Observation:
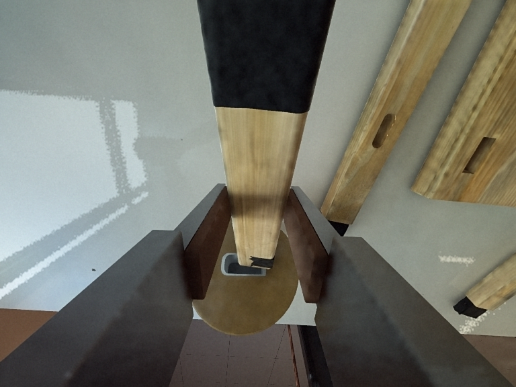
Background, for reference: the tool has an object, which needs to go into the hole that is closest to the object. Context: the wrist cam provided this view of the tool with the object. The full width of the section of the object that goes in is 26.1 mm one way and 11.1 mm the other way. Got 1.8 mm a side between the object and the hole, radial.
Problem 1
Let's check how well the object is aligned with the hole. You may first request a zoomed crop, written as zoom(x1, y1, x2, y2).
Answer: zoom(190, 180, 320, 310)
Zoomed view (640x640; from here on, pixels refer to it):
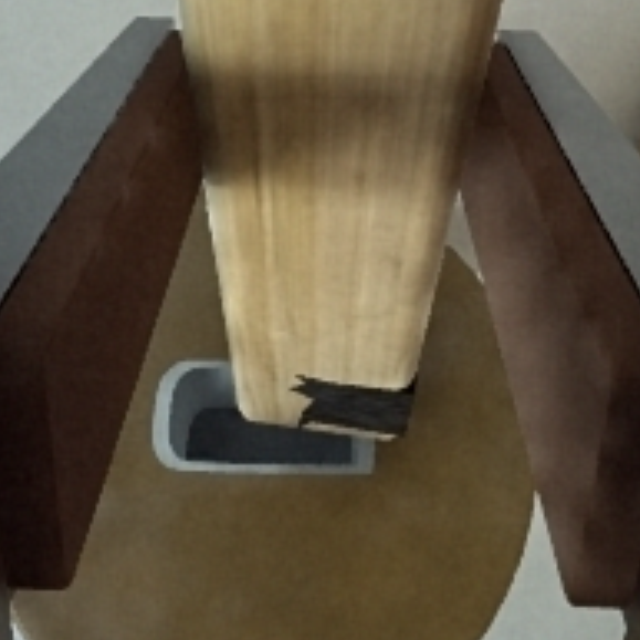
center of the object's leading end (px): (322, 400)
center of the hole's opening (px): (264, 413)
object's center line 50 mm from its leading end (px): (328, 228)
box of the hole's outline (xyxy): [167, 366, 358, 464]
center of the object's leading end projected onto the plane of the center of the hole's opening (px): (322, 404)
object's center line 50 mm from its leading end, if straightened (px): (329, 272)
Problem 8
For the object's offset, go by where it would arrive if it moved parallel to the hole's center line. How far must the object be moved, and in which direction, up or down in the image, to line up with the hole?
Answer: 1.4 mm down
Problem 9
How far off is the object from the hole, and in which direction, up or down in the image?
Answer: 1.4 mm up
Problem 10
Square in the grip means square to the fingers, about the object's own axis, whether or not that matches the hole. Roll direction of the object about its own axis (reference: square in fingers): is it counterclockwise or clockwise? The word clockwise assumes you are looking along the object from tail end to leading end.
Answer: clockwise
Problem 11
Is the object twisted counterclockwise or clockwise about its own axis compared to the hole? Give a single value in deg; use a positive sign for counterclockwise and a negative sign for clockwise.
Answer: -7
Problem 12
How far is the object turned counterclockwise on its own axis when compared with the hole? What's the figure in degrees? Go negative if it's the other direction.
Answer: -7
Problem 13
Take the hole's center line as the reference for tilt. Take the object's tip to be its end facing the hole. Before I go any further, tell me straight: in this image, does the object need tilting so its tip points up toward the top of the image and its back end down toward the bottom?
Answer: Yes
